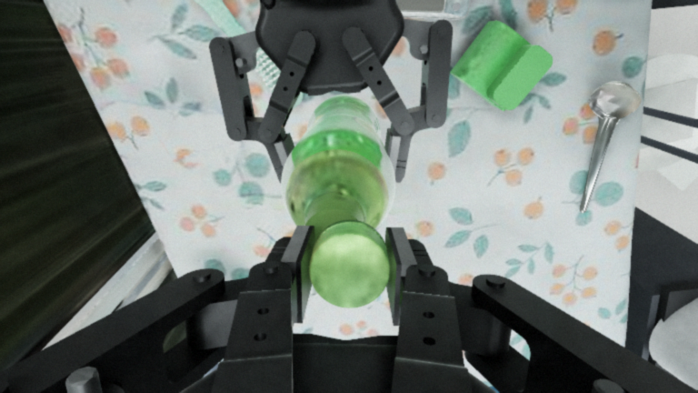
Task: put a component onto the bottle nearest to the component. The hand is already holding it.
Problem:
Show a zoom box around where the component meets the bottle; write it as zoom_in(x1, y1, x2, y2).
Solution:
zoom_in(270, 180, 410, 320)
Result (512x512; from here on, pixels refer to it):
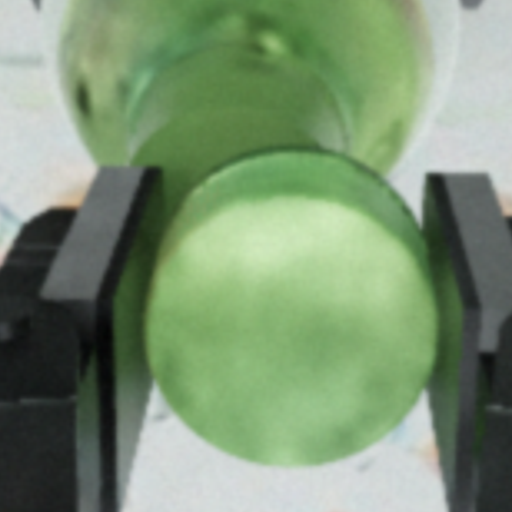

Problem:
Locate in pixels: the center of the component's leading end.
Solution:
(292, 275)

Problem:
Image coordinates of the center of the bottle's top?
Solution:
(231, 207)

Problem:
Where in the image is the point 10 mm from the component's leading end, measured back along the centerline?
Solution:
(291, 310)

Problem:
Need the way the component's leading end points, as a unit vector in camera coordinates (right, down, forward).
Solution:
[0.01, -0.21, 0.98]

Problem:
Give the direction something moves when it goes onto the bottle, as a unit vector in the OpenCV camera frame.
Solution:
[0.02, -0.38, 0.92]

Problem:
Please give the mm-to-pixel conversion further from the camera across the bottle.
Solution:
7.8

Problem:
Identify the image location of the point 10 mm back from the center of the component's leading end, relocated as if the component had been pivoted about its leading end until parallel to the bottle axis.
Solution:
(291, 325)

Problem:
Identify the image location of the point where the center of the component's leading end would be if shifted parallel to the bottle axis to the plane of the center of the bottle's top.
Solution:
(293, 254)

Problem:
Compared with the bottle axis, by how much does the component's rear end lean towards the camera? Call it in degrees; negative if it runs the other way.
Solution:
+10

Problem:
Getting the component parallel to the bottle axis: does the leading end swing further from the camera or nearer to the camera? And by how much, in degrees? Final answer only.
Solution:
nearer, 10°

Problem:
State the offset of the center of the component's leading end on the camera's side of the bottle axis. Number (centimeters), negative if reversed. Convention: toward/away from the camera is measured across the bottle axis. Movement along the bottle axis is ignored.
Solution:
-0.55

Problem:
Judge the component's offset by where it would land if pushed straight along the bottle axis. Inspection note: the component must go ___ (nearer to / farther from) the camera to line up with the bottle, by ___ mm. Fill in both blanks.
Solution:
Nearer to, 5.5 mm

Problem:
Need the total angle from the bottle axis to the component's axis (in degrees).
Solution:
10°
